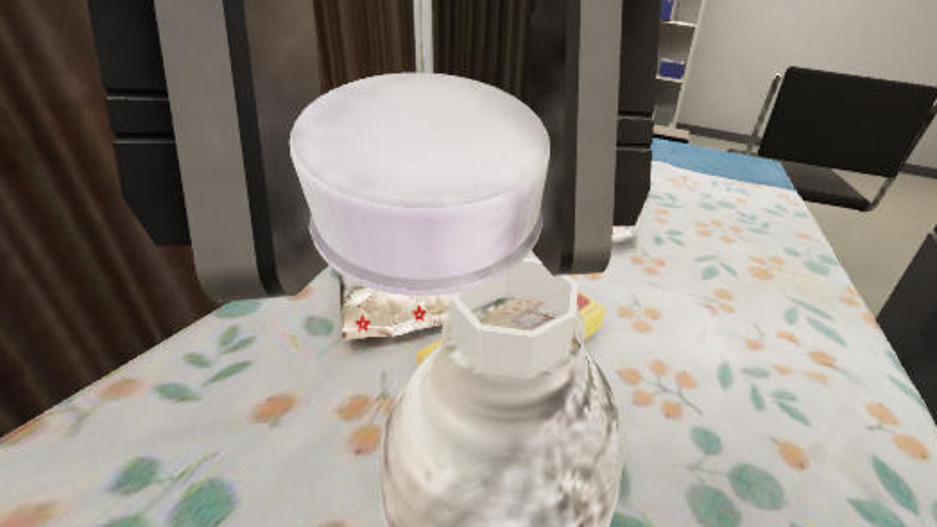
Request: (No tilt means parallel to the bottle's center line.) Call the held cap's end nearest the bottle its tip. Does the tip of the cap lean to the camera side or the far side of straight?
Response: It leans to the far side, by 15.6°.
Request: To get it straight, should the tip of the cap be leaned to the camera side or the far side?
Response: Lean it 15.6° to the camera side.
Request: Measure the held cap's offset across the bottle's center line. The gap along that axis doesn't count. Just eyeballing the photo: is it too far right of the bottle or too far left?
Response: It's too far left.
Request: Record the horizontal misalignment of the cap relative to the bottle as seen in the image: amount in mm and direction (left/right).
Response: 13.7 mm left
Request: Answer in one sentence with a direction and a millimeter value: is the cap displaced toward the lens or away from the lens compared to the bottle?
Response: It is displaced 9.7 mm toward the lens.
